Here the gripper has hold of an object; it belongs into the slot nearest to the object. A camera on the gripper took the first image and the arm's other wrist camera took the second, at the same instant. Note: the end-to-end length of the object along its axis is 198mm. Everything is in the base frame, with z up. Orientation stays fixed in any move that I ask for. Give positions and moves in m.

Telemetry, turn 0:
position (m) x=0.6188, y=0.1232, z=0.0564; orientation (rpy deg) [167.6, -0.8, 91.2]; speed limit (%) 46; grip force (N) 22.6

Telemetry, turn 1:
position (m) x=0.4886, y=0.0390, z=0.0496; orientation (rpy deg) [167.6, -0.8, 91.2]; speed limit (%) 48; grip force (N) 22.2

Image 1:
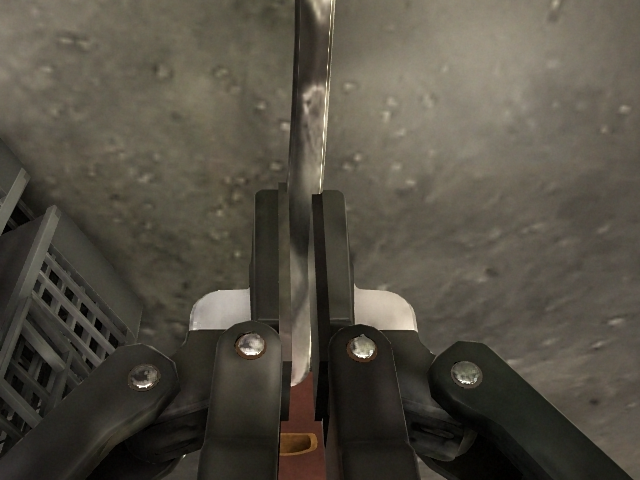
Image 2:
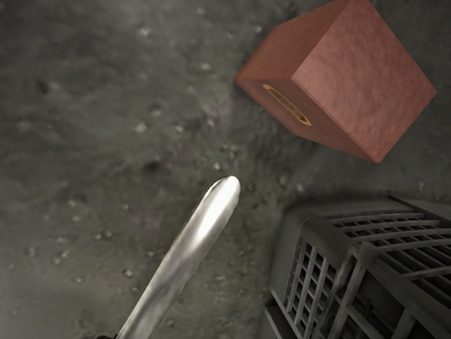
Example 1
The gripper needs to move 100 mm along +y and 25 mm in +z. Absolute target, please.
x=0.4886, y=0.1390, z=0.0746

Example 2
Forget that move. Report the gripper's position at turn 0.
x=0.6188, y=0.1232, z=0.0564
